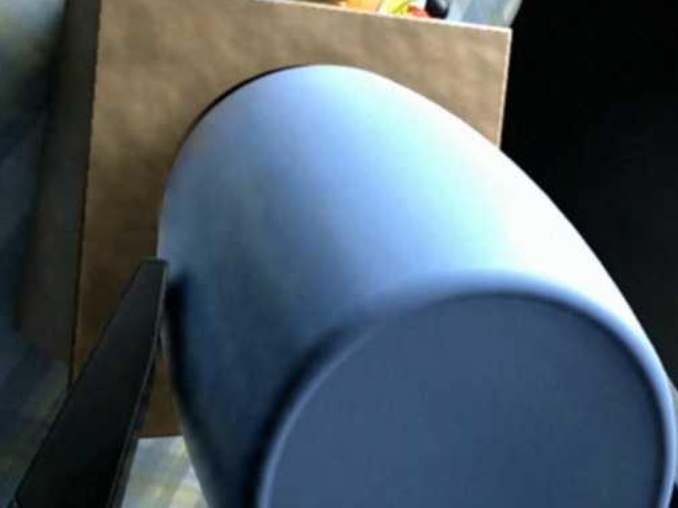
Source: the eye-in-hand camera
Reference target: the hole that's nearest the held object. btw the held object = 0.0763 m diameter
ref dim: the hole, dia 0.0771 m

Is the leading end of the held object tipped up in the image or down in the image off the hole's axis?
up
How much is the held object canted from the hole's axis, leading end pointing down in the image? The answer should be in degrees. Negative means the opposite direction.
-4
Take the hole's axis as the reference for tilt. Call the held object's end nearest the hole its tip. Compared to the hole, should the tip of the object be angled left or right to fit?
Left.
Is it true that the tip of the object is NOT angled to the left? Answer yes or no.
yes
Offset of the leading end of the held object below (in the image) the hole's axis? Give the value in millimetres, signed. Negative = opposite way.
-1
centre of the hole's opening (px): x=310, y=212
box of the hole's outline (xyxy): [157, 65, 444, 356]
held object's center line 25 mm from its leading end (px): x=339, y=251
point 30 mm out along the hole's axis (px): x=343, y=239
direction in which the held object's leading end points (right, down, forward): [-0.22, -0.15, 0.96]
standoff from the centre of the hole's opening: 10 mm
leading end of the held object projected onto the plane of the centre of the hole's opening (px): x=310, y=210
